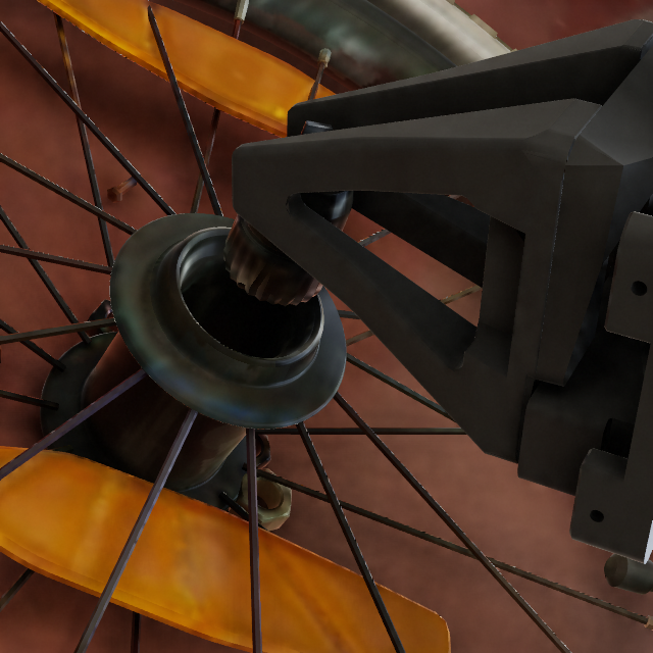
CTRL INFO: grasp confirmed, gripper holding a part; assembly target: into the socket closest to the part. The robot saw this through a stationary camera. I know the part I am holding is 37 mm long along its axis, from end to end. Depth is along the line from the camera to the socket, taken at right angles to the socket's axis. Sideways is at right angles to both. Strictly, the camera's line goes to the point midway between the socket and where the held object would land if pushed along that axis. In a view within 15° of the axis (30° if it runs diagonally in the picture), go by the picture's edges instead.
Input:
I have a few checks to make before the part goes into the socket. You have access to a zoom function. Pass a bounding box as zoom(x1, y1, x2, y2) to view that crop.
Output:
zoom(130, 160, 420, 450)
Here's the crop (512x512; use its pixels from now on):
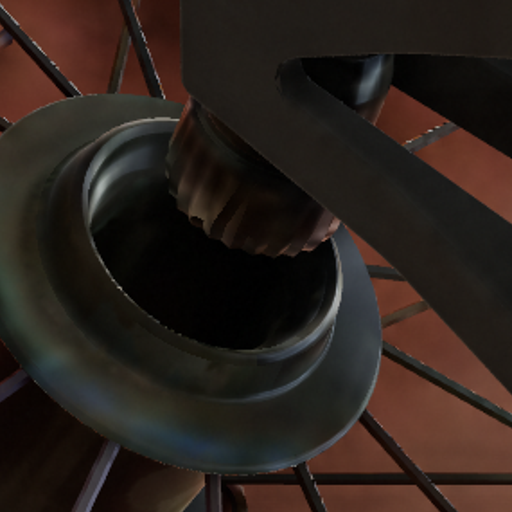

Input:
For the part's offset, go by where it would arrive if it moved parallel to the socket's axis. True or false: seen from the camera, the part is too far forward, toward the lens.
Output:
False

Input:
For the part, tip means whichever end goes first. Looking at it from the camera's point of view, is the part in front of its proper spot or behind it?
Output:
behind

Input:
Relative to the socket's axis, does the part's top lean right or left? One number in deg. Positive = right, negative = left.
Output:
-11

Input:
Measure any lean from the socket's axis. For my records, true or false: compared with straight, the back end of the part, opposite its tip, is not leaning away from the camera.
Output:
False

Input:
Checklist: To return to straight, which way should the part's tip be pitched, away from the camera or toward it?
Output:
The tip should be pitched 4° away from the camera.
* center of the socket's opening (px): [211, 235]
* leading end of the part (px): [249, 199]
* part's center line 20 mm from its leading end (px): [298, 80]
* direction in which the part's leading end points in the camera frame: [-0.32, 0.69, 0.65]
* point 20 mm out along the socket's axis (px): [281, 141]
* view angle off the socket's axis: 45°
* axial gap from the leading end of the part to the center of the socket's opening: 6.1 mm
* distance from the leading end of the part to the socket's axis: 3.3 mm
